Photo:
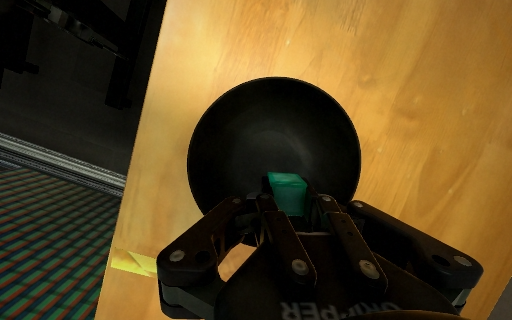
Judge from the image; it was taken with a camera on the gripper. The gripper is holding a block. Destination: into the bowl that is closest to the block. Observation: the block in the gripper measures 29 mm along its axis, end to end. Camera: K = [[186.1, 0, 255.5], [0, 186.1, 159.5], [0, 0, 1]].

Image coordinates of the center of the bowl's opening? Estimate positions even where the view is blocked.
(276,169)
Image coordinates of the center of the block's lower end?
(280,186)
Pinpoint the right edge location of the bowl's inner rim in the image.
(359,168)
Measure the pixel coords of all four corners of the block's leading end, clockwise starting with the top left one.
(267,171), (297,173), (294,201), (264,199)
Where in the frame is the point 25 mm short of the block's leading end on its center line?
(286,197)
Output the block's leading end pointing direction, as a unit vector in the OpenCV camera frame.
[-0.05, -0.20, 0.98]
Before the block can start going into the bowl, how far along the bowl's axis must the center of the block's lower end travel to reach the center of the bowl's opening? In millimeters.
Can't tell exactly at this size: about 6 to 25 mm. A closer look would settle it.
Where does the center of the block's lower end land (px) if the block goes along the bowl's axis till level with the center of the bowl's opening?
(279,183)
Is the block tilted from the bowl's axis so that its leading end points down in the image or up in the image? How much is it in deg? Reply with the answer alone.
up, 2.3°
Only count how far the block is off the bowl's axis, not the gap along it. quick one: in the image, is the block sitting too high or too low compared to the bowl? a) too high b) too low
b
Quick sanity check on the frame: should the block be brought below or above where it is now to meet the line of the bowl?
Above
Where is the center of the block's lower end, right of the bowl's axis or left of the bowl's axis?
right
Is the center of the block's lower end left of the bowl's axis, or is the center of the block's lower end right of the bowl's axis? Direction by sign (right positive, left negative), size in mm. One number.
3.3
